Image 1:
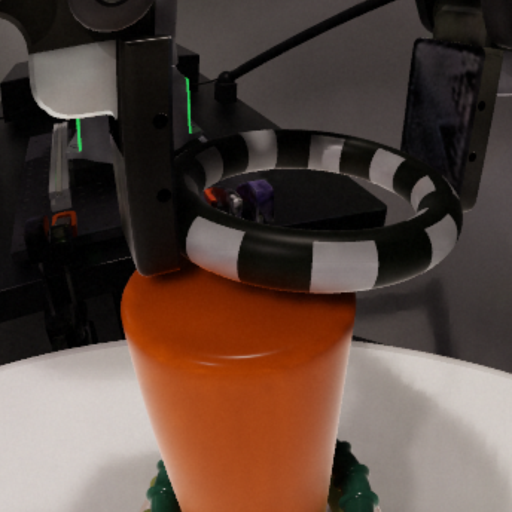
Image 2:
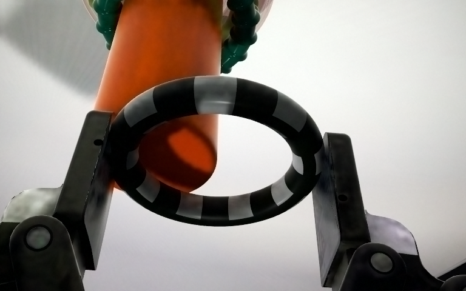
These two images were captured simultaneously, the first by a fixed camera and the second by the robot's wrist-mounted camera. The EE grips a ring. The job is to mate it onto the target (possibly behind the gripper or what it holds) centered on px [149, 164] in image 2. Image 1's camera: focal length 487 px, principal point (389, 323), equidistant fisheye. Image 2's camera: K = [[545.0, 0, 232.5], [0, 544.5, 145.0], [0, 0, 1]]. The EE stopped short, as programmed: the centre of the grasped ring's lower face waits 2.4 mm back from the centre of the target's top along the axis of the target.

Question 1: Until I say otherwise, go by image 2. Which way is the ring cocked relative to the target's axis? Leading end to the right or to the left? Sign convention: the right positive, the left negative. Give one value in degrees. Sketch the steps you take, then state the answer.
Leading end at (216, 147)
10 mm back along its center line: (214, 175)
If it were straight, that would be at (214, 175)
The difference has a component of 0.3 px to the right
At about 3.68 px/mm, that's 0.3 / 3.68 = 0.1 mm
Its rear end leans asin(0.1 / 10) = 1° that way, so its leading end points to the left
Final answer: -1
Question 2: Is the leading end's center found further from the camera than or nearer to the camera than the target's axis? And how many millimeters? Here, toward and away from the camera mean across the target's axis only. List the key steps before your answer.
Image 2: leading end at (216, 147), target at (149, 164)
Image 1: leading end at (306, 214), target at (237, 278)
Let g be the gap along the axis, d the offset away from image 2's camera, and s the offset to the right in image 2
s ≈ 18.6 mm
In image 2 it looks -7.5 mm out along the axis: 0.79 g + 0.61 d - 0.04 s = -7.5
In image 1 it looks 12.4 mm out along the axis: 0.83 g - 0.53 d + 0.16 s = 12.4
Solving: g = 2.3 mm, d = -14.1 mm
Final answer: Nearer, 14.1 mm
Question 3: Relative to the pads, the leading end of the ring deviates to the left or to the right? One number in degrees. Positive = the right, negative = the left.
-1
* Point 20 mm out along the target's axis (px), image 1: (236, 164)
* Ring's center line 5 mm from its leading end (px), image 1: (309, 191)
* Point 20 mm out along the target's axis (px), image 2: (141, 220)
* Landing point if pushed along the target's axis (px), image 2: (216, 140)
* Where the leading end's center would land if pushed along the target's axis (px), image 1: (305, 224)
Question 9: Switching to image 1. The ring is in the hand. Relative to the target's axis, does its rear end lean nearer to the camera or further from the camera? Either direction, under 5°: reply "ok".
ok
